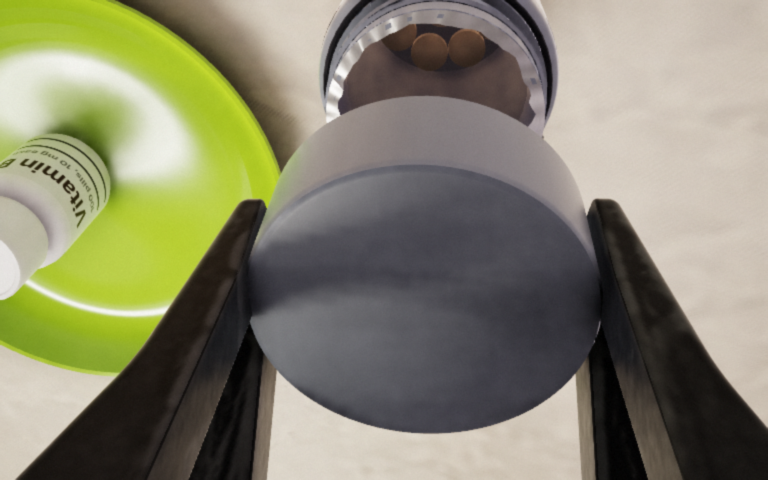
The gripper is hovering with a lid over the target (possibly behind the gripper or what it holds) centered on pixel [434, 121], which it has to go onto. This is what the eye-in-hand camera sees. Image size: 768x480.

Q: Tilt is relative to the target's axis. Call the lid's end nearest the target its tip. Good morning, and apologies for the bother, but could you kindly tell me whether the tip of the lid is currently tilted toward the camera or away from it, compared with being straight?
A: Toward
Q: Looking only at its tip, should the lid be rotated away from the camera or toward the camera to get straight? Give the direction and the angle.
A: Away from the camera, 5.0°
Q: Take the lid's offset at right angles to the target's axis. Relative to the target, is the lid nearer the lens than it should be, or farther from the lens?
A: Farther
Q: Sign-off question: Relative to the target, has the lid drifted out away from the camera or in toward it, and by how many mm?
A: Out away from the camera, 7.8 mm
